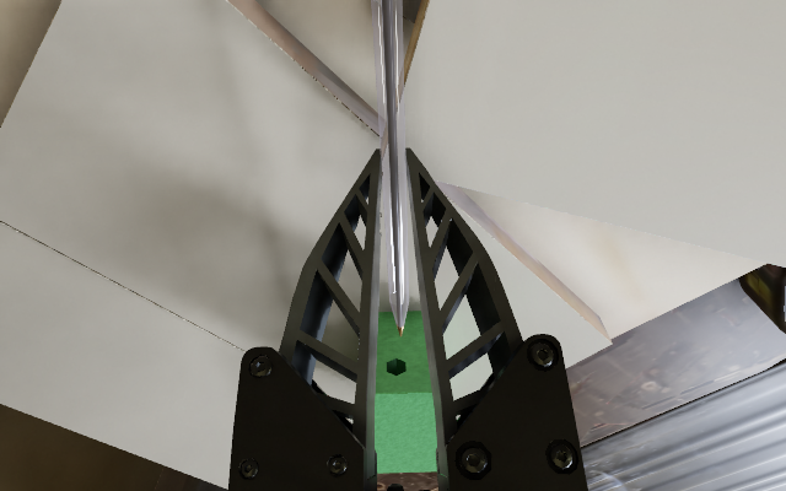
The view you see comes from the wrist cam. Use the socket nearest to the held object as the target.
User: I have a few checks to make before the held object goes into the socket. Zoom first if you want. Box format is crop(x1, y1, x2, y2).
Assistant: crop(330, 260, 480, 410)
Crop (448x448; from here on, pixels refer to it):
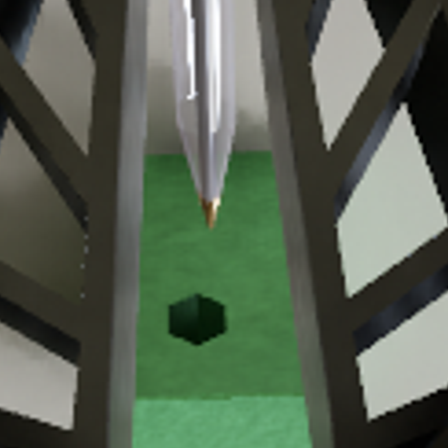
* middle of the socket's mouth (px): x=197, y=319
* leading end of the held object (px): x=210, y=226
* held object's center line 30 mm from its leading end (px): x=203, y=46
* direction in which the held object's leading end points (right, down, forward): [0.04, 0.78, 0.62]
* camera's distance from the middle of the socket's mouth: 18.7 cm
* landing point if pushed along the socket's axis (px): x=213, y=307
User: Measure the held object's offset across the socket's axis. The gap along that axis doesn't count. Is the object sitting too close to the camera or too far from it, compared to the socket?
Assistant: Too far
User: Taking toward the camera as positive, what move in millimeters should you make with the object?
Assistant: 1.7 mm
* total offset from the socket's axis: 2.8 mm
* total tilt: 0.8°
